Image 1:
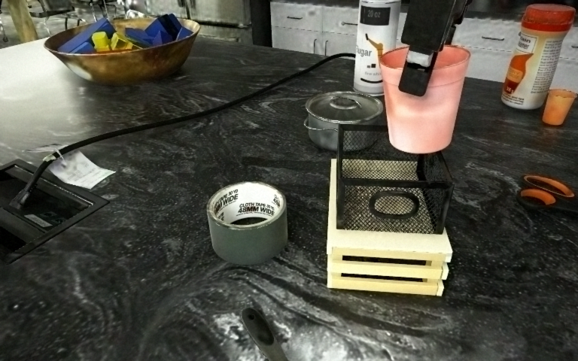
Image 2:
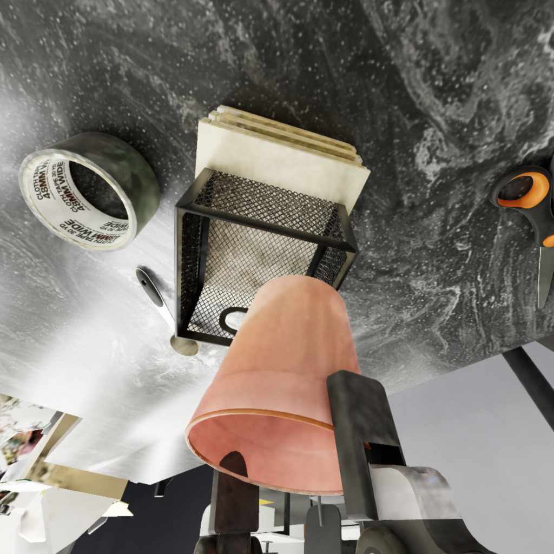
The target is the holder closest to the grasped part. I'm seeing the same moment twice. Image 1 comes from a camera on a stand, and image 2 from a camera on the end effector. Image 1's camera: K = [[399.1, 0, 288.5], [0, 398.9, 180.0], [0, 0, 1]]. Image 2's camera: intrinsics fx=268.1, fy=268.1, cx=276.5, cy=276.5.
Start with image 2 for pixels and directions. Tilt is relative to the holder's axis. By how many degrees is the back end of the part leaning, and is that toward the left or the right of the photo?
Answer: 6.2°, toward the left.
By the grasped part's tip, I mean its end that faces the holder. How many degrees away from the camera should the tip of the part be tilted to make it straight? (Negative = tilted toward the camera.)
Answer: -2.2°
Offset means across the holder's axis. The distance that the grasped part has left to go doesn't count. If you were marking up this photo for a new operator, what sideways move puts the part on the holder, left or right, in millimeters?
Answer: Left, 30 mm
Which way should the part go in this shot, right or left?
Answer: It should go left.
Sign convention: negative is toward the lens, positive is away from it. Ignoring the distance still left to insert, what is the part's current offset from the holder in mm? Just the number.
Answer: -3
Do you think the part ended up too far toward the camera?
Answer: Yes
